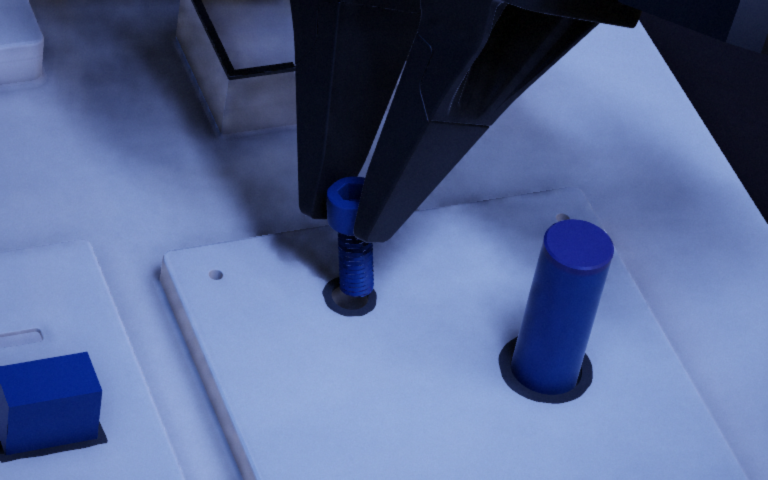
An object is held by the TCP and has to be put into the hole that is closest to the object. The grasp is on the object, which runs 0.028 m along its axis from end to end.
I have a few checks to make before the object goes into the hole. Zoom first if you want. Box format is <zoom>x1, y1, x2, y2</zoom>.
<zoom>250, 180, 420, 350</zoom>
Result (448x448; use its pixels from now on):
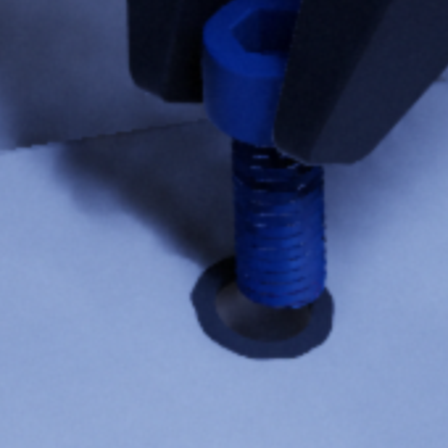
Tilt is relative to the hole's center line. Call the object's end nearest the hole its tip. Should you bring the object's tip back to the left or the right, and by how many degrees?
The left, 10°
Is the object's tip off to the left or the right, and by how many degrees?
The right, 10°
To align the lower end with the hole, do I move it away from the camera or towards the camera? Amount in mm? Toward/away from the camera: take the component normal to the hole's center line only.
2 mm towards
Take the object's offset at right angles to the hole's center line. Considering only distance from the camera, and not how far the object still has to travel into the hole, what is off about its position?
It is too far from the camera
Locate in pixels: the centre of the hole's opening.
(263, 306)
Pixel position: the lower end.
(281, 283)
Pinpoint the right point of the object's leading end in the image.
(326, 286)
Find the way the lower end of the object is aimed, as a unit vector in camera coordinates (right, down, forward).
[0.02, 0.79, 0.62]
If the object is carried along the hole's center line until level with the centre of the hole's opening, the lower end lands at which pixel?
(279, 295)
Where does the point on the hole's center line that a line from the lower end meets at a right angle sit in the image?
(265, 294)
